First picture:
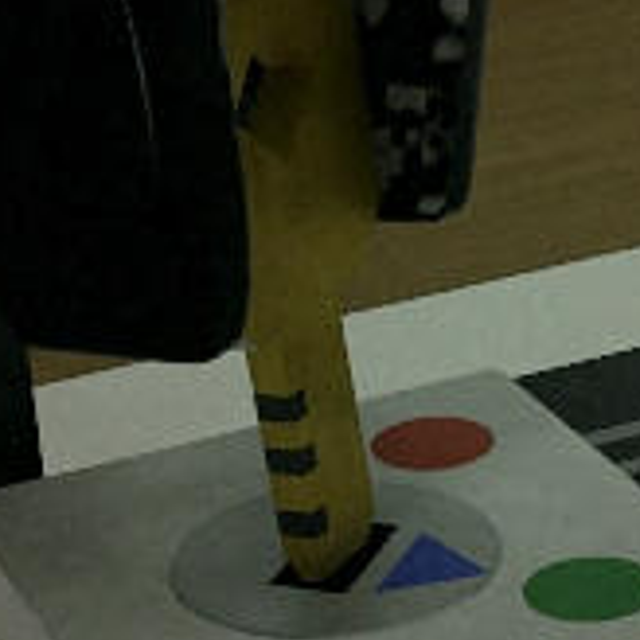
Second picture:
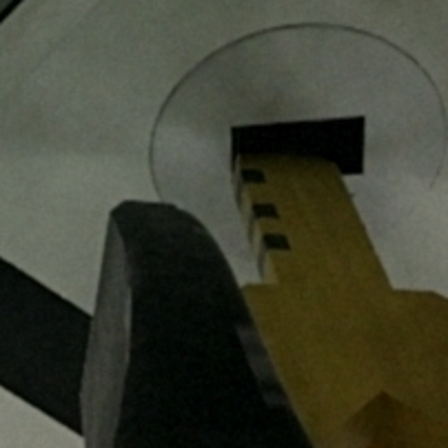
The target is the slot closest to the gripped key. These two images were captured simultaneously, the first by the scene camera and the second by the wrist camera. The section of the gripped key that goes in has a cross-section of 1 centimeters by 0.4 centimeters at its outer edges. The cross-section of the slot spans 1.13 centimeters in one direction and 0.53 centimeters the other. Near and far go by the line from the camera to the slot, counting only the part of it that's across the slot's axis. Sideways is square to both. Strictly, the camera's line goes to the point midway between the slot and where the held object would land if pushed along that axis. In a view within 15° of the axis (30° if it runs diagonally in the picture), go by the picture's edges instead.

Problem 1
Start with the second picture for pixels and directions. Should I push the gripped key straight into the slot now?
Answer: No. Tilt the gripped key's rear end 5.1° to the far side, pivoting on its leading end. Roll it 7.8° counterclockwise, as seen from its rear end. Shift the gripped key 2.2 mm right. Then slide it straight in.
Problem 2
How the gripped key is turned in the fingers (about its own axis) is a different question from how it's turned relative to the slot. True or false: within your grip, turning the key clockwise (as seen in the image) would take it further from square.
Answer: False
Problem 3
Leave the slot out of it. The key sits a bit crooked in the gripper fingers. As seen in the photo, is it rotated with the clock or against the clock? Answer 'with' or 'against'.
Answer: against
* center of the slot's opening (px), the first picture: (335, 554)
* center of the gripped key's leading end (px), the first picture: (335, 562)
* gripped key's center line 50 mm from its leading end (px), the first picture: (237, 23)
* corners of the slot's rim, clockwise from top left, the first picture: (330, 521), (391, 528), (340, 590), (277, 582)
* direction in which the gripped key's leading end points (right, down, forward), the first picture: [0.15, 0.91, 0.38]
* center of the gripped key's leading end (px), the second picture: (277, 161)
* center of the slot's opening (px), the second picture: (297, 150)
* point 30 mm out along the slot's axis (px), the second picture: (377, 366)
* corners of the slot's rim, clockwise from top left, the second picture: (237, 131), (358, 121), (357, 169), (238, 179)
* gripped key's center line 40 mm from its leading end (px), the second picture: (386, 439)
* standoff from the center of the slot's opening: 0.4 mm
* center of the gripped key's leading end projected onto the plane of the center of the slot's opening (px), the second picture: (277, 159)
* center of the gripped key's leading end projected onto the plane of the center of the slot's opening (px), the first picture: (335, 566)
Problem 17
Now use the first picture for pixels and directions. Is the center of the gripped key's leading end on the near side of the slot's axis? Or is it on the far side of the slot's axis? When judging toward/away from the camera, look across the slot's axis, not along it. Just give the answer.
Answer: near side
